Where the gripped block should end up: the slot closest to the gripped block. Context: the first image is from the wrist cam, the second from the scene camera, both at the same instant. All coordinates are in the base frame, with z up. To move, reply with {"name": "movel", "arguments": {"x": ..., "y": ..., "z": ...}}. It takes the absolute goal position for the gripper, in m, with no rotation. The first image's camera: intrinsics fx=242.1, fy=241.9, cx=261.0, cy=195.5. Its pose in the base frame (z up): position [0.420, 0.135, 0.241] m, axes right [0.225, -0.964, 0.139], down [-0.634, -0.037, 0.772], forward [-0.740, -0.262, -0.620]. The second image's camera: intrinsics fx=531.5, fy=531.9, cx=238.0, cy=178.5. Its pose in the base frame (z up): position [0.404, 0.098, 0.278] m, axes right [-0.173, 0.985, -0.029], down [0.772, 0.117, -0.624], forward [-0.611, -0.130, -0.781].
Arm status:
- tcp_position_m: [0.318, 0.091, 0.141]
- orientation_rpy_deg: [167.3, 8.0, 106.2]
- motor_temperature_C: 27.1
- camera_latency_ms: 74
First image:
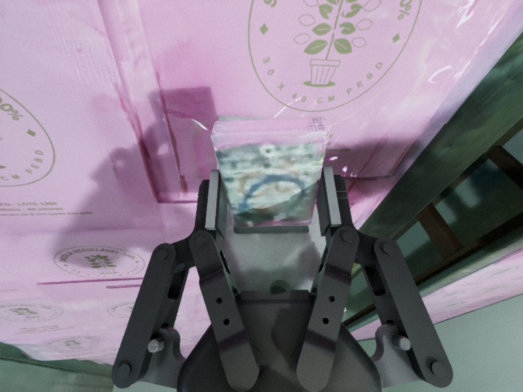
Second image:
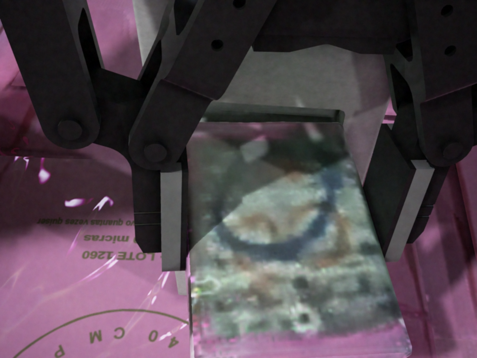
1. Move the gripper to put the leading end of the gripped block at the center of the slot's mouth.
{"name": "movel", "arguments": {"x": 0.313, "y": 0.091, "z": 0.143}}
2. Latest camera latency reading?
74 ms
